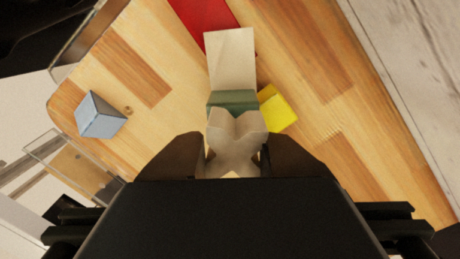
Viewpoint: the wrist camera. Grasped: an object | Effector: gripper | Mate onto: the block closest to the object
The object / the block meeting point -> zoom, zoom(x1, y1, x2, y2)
zoom(160, 60, 280, 180)
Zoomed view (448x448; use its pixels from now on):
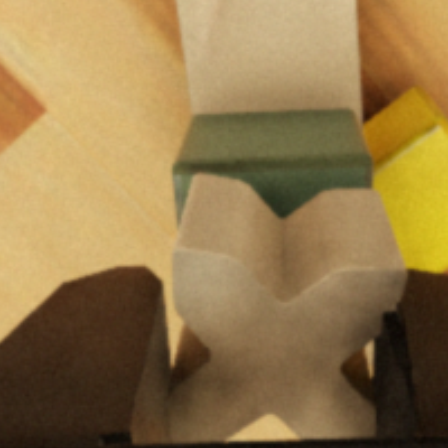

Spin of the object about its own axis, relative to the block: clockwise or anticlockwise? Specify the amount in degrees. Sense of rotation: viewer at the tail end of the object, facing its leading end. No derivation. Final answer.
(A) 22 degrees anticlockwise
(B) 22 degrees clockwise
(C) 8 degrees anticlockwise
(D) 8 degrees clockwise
D

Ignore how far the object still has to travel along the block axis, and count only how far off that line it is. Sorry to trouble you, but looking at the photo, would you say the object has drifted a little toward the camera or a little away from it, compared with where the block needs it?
toward

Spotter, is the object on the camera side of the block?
Yes

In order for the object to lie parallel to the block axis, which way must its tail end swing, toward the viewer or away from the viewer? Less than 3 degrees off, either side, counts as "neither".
neither

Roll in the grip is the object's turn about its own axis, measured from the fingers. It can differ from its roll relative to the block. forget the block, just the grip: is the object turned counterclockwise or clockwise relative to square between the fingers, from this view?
clockwise

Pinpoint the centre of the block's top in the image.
(275, 256)

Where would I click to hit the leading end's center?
(277, 266)

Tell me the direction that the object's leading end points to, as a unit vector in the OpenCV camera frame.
[0.01, -0.42, 0.91]

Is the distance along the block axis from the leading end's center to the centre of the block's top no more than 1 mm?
No

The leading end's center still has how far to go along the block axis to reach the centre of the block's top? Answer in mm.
9.8 mm

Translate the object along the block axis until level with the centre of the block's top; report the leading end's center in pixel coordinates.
(276, 237)

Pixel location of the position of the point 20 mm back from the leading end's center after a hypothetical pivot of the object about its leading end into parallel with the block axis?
(279, 341)

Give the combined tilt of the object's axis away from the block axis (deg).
0 degrees

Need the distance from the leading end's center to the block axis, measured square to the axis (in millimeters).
3.0 mm
